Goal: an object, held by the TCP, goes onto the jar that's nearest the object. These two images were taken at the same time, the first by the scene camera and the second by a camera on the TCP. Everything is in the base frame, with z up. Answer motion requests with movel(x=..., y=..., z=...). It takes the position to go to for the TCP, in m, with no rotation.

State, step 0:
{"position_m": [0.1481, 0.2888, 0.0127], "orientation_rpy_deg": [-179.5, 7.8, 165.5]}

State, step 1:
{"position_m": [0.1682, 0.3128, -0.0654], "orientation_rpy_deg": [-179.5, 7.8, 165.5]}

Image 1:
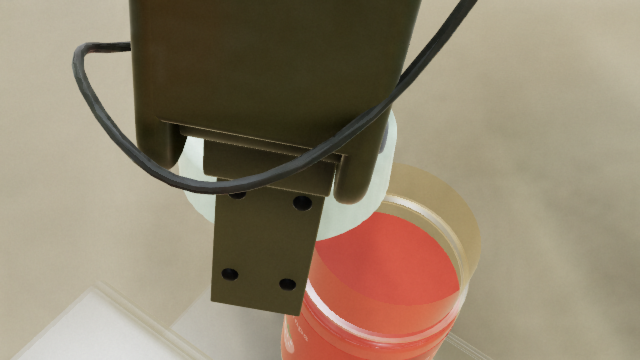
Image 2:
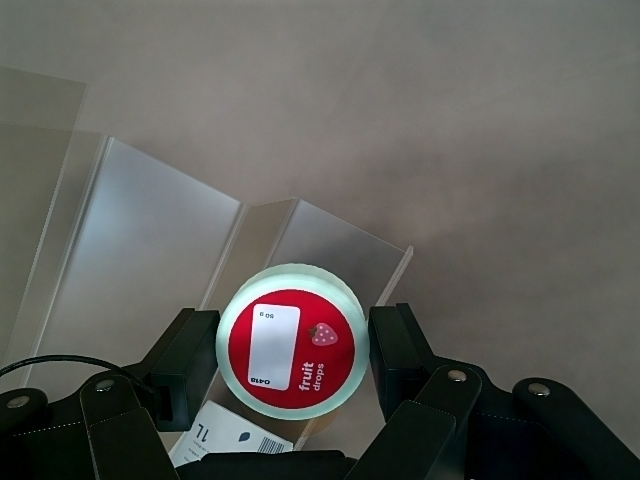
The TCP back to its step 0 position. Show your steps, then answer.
Now at [0.1682, 0.3128, -0.0654]
Move by [-0.0201, -0.0240, 0.0781]
x: 0.1682 - 0.0201 = 0.1481
y: 0.3128 - 0.0240 = 0.2888
z: -0.0654 + 0.0781 = 0.0127
=> movel(x=0.1481, y=0.2888, z=0.0127)
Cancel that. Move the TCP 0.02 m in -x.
movel(x=0.1482, y=0.3128, z=-0.0654)
